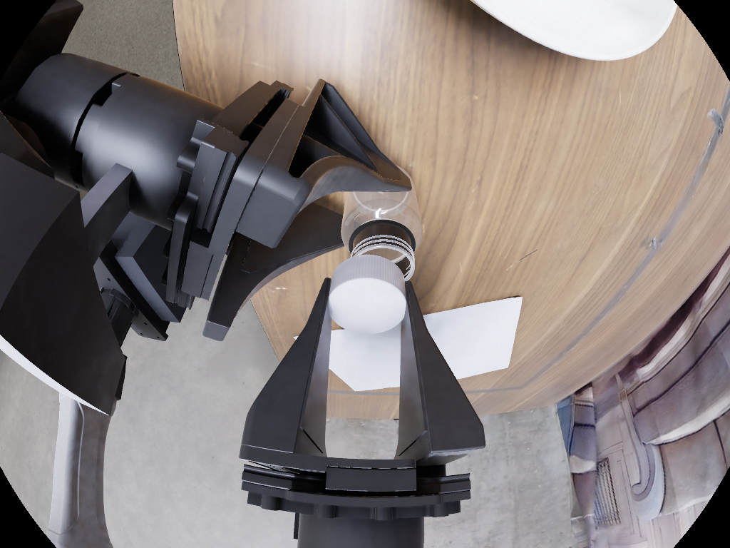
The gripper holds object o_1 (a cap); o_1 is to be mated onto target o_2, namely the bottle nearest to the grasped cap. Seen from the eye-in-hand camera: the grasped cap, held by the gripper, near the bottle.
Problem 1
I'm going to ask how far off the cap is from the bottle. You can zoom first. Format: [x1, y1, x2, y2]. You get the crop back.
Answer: [290, 220, 460, 390]
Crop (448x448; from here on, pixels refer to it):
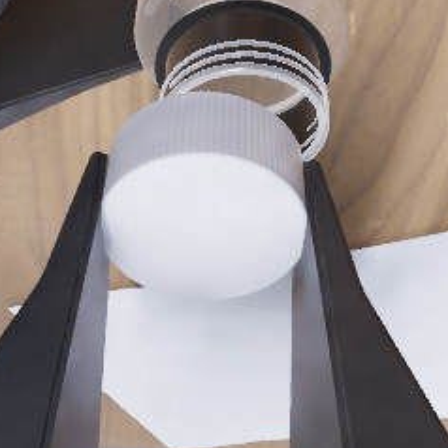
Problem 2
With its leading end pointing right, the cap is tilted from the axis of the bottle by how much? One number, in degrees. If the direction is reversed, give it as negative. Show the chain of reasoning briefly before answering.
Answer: Leading end at (201, 165)
10 mm back along its center line: (199, 201)
If it were straight, that would be at (200, 207)
The difference has a component of 0.0 px left
At about 5.53 px/mm, that's 0.0 / 5.53 = 0.0 mm
Its tail end leans asin(0.0 / 10) = 0° that way
So: 0
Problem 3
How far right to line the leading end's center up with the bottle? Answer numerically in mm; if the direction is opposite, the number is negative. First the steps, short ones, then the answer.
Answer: Leading end at (201, 165), bottle at (243, 131)
Gap along the axis ≈ 5.1 mm
Pushed straight on, it lands at (202, 145)
Its miss has a component of 41.2 px left
Scale that way ≈ 5.2 px/mm
Offset = 41.2 / 5.2 = 7.9 mm
So: 7.9
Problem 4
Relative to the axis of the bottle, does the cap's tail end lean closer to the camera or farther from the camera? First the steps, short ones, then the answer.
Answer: If it were straight, the cap would be seen about 50° from end-on
It's seen about 41° from end-on
Its tail end leans 50 - 41 = 9° closer to the camera, so its leading end points farther from the camera
So: closer
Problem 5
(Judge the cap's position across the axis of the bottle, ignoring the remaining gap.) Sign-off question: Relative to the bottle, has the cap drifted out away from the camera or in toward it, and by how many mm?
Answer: Out away from the camera, 4.1 mm
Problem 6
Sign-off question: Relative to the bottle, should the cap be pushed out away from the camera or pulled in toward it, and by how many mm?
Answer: In toward the camera, 4.1 mm
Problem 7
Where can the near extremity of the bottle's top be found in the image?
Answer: (246, 67)
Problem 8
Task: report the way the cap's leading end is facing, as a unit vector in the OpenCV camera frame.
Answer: [0.04, -0.63, 0.77]
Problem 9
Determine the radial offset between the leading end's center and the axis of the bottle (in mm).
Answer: 8.9 mm
